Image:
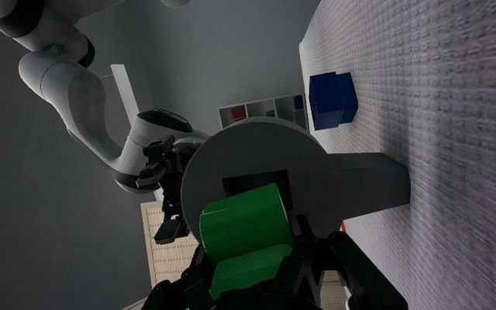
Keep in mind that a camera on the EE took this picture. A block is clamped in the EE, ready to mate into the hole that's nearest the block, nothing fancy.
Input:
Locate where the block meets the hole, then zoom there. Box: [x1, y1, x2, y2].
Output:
[140, 120, 330, 310]
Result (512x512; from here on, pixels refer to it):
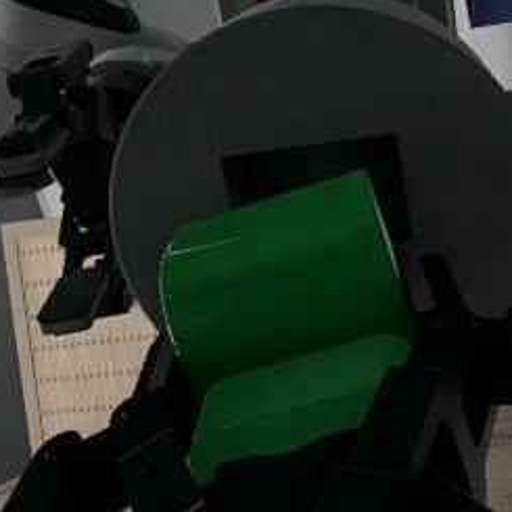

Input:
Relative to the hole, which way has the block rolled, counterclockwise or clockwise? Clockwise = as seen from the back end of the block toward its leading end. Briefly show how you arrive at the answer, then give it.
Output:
Across its leading end, its midline runs from (210, 315) to (396, 259)
Matched to the hole, that would run from (206, 301) to (400, 273)
So it's rolled about 9° counterclockwise
Final answer: counterclockwise

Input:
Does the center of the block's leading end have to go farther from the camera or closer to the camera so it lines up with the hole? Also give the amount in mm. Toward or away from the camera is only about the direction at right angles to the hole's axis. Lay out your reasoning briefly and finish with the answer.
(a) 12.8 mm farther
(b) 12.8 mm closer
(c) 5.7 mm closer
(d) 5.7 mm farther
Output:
Leading end at (302, 287), hole at (321, 227)
Gap along the axis ≈ 33.7 mm
Pushed straight in, it lands at (312, 240)
Its miss has a component of 13.9 px farther from the camera
Scale that way ≈ 2.46 px/mm
Offset = 13.9 / 2.46 = 5.7 mm
Final answer: c

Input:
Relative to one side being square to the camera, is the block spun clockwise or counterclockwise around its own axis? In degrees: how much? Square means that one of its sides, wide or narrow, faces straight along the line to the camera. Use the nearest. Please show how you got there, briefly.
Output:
Across its leading end, its midline runs from (210, 315) to (396, 259)
Square to the camera, that would run from (204, 279) to (400, 296)
So it's rolled about 23° counterclockwise
Final answer: 23 degrees counterclockwise

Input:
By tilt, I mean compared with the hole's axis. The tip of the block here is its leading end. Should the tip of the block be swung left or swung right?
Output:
It should be swung right.

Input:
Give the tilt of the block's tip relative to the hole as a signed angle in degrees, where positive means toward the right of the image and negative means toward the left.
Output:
-4°

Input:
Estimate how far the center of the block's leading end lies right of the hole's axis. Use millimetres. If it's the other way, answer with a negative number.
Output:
-2.3

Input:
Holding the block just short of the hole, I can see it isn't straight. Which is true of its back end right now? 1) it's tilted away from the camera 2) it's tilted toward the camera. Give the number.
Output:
2

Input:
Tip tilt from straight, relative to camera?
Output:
5° away from the camera.
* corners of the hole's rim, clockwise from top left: (219, 156), (396, 132), (421, 297), (253, 313)
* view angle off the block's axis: 26 degrees
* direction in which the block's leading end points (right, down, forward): [0.05, -0.17, 0.98]
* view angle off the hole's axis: 26 degrees
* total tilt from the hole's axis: 6 degrees
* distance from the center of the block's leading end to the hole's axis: 6.1 mm
